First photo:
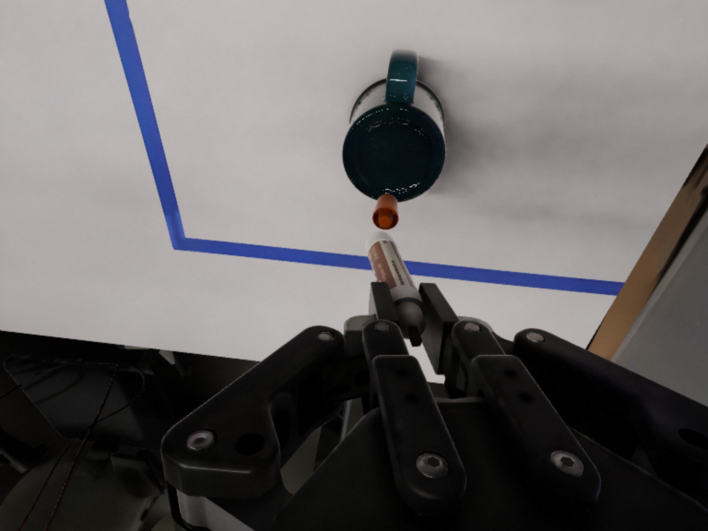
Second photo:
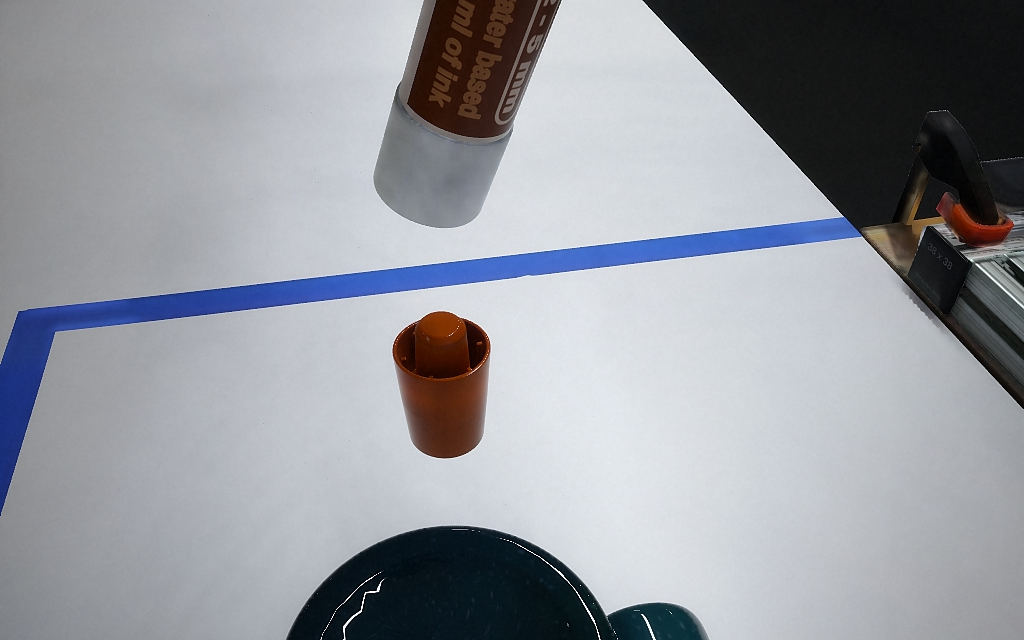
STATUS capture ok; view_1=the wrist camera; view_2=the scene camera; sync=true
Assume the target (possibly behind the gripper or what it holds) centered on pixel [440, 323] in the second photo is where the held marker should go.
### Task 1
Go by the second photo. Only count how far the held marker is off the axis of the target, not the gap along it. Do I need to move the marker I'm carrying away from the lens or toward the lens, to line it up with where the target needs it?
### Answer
I need to move it toward the lens.
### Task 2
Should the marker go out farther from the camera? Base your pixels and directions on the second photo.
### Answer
No
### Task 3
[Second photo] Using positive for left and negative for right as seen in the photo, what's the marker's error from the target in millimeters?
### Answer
+1 mm
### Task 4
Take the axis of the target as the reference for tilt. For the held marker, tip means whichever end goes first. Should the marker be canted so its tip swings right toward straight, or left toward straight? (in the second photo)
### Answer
Right
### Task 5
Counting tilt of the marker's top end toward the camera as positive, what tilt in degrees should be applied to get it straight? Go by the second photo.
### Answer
-7°
